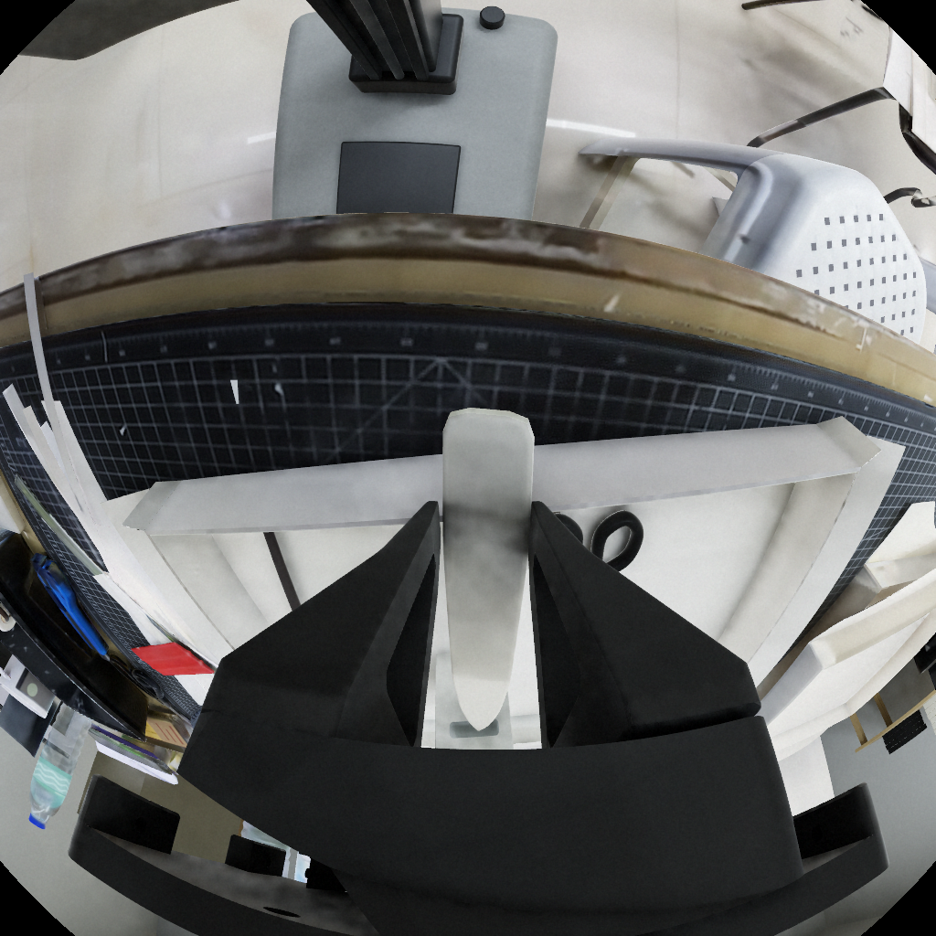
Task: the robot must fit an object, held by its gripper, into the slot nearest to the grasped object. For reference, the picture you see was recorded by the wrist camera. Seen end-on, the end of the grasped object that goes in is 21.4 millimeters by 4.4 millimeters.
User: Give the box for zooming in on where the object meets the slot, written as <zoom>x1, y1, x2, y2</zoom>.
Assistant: <zoom>420, 650, 530, 760</zoom>
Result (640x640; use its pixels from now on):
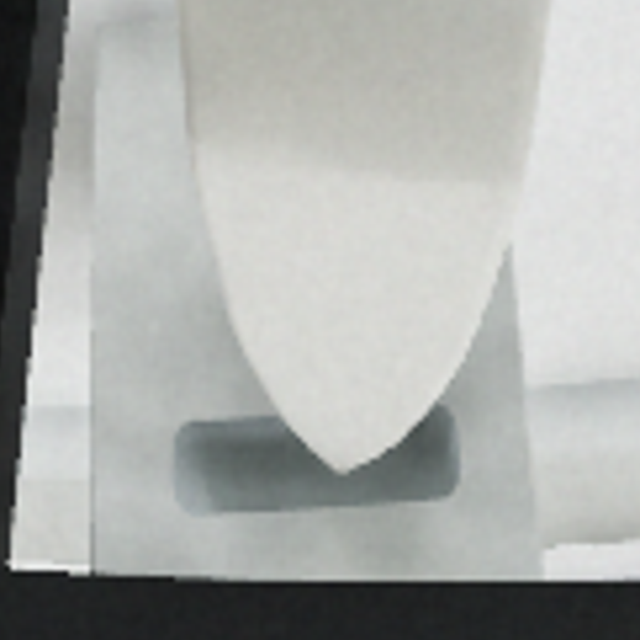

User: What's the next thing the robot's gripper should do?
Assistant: Tilt the object's rear end 6° to the left, pivoting on its leading end. Roll it 14° anticlockwise, as seen from its rear end. Shift the object 2.6 mm to the left. Then guide it straight in.
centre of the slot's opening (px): x=315, y=460
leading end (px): x=343, y=456
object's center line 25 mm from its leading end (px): x=348, y=355
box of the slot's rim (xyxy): [171, 405, 460, 515]
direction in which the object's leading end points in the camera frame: [0.00, 0.83, 0.55]
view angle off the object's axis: 21°
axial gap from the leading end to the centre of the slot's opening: 0.2 mm
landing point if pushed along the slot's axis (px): x=343, y=457
